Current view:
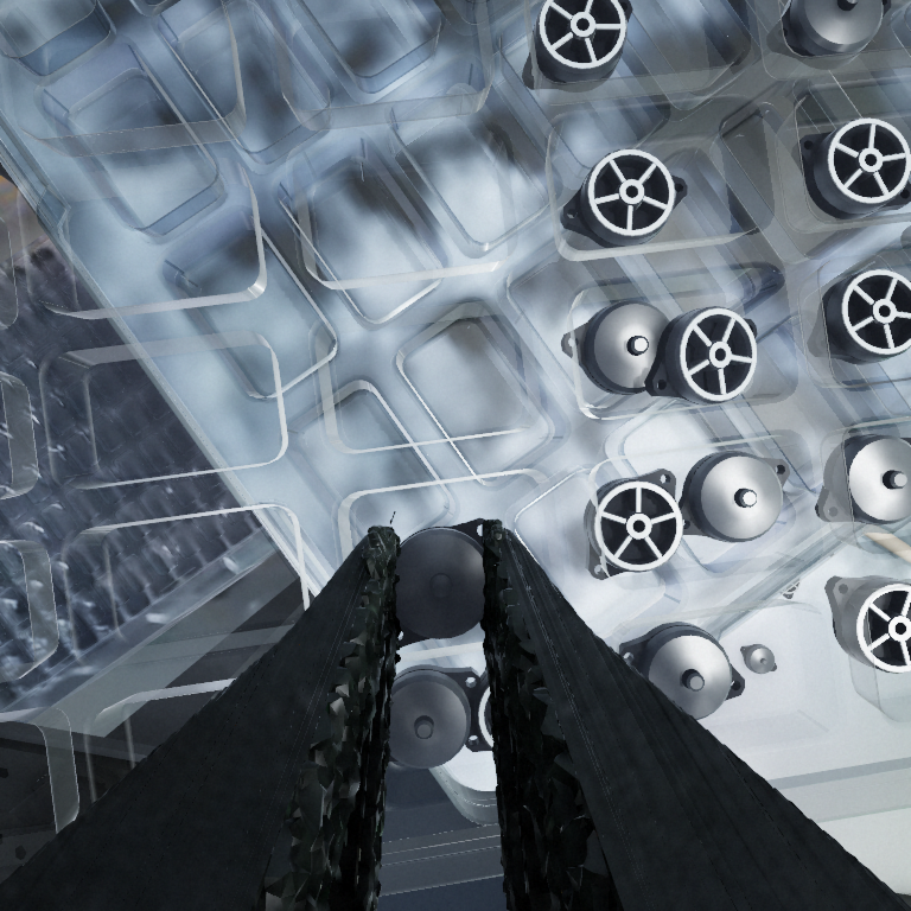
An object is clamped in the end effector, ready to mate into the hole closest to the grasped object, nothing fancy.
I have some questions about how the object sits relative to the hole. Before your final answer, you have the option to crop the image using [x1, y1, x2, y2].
[190, 290, 650, 750]
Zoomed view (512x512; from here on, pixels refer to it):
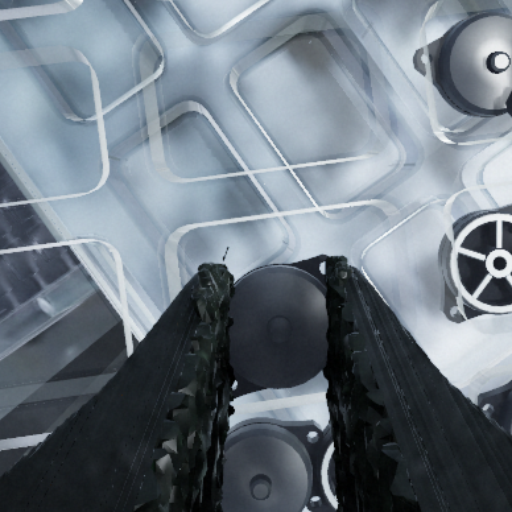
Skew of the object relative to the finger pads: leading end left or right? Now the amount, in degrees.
1° left
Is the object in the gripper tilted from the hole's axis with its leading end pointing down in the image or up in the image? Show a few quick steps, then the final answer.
Leading end at [278, 323]
10 mm back along its center line: [279, 331]
If it were straight, that would be at [279, 336]
The difference has a component of 5.7 px up in the image
At about 6.96 px/mm, that's 5.7 / 6.96 = 0.8 mm
Its rear end leans asin(0.8 / 10) = 5° that way, so its leading end points down in the image
Final answer: Down
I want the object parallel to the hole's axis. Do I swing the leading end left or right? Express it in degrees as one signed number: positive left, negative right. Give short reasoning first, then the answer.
Leading end at [278, 323]
10 mm back along its center line: [279, 331]
If it were straight, that would be at [279, 336]
The difference has a component of 0.2 px left
At about 6.93 px/mm, that's 0.2 / 6.93 = 0.0 mm
Its rear end leans asin(0.0 / 10) = 0° that way
Final answer: 0
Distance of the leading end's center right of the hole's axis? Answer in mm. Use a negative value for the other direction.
-2.3
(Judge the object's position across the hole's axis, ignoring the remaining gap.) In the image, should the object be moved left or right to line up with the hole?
Right
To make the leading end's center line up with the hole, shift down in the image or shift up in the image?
Up
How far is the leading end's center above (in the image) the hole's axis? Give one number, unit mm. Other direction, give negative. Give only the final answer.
-4.7
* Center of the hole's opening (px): [291, 288]
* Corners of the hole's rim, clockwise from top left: [157, 227], [402, 194], [423, 347], [178, 383]
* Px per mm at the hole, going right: 5.9
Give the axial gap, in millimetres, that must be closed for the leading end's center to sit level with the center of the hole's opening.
Hard to tell when looking along the axis: probably 2 to 15 mm. A look from the side would help.
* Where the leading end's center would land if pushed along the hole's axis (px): [277, 316]
